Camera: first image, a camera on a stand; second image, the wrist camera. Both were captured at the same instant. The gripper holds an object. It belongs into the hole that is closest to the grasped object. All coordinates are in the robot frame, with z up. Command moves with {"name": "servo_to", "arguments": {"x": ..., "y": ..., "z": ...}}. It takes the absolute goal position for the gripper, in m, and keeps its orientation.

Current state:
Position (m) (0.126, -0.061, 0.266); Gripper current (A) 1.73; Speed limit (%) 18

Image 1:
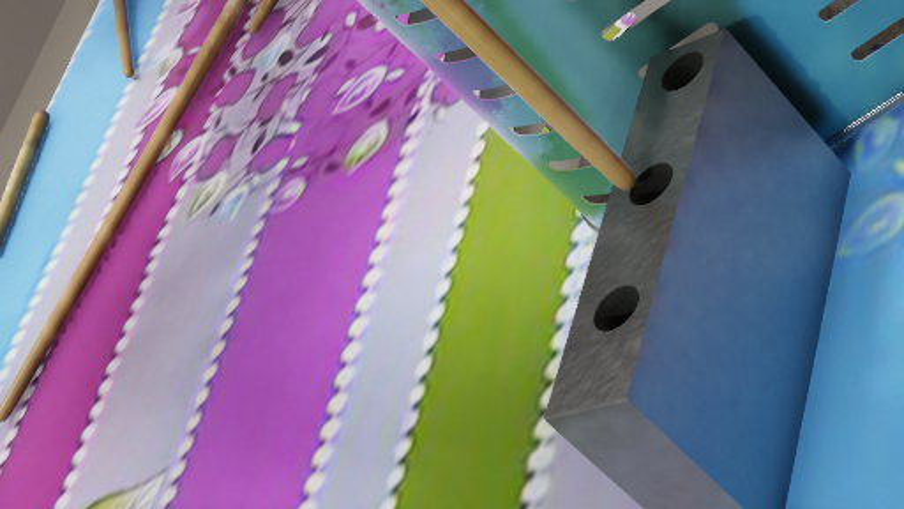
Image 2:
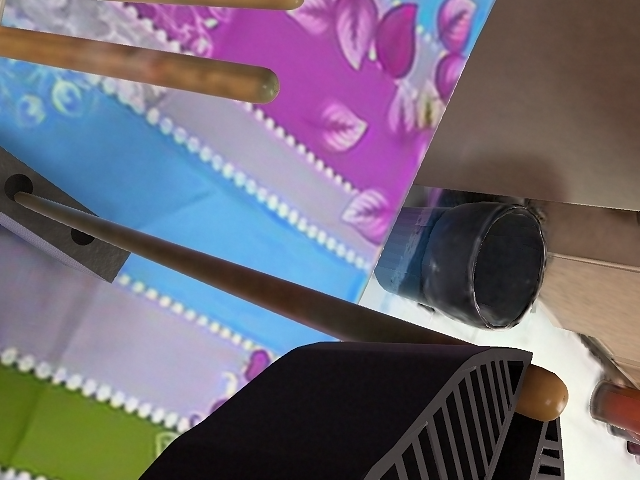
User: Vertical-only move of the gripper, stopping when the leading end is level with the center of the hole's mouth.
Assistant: {"name": "servo_to", "arguments": {"x": 0.126, "y": -0.061, "z": 0.264}}
